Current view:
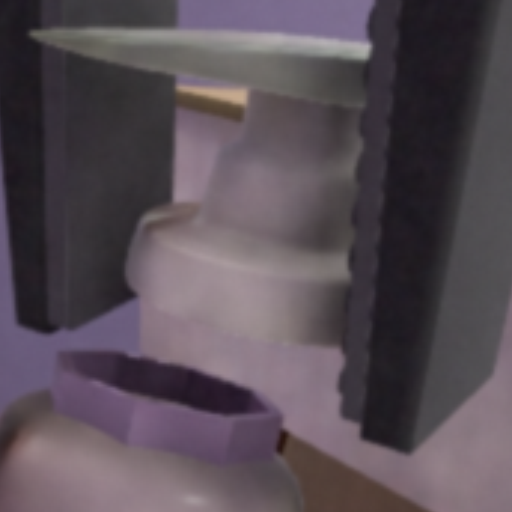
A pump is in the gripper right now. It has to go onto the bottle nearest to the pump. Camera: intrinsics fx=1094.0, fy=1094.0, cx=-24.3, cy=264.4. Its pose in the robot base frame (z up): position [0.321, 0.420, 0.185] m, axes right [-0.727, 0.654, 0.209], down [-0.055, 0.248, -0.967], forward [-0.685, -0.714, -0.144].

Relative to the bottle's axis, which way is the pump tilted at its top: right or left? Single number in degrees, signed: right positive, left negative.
-4
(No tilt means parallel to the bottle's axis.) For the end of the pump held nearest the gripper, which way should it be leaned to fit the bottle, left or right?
right
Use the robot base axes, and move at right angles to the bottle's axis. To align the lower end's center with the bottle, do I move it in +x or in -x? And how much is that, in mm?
4.1 mm +x
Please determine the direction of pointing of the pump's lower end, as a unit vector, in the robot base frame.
[-0.19, -0.03, -0.98]
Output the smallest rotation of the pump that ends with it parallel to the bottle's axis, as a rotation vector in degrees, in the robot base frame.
[2, -11, 0]
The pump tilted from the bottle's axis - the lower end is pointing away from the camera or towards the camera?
Away
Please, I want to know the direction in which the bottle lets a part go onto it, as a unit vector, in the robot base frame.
[0.00, 0.00, -1.00]
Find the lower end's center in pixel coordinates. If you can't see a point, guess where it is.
(264, 300)
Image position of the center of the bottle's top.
(167, 380)
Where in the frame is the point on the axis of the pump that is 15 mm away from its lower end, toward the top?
(287, 166)
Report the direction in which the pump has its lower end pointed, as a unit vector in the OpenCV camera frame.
[-0.09, 0.95, 0.29]
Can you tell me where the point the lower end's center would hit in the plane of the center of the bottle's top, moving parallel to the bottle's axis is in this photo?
(238, 400)
